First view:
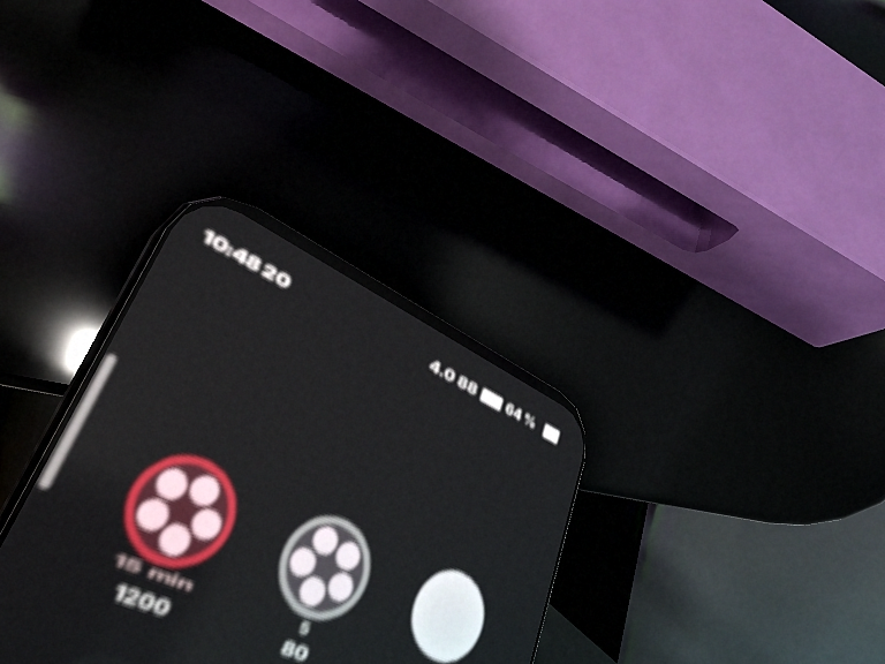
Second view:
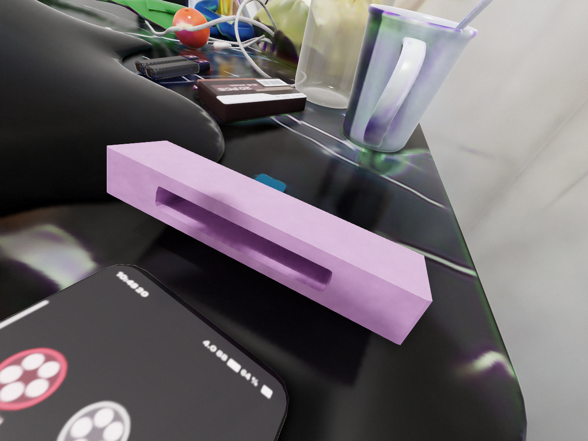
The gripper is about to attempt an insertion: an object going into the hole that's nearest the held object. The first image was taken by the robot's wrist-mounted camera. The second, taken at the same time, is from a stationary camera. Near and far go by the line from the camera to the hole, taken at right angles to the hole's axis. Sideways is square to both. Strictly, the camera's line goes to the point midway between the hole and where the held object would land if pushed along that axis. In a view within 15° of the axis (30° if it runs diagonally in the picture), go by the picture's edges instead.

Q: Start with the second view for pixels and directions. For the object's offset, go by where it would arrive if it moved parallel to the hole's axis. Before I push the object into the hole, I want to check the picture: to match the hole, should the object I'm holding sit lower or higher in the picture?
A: higher
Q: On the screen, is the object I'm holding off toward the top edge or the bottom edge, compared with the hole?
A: bottom
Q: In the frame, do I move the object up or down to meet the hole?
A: up
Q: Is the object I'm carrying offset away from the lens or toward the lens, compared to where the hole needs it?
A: It's offset away from the lens.
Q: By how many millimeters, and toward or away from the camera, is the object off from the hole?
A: 20 mm away from the camera.
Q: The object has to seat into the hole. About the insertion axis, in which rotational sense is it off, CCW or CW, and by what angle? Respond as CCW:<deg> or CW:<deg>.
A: CW:11.7
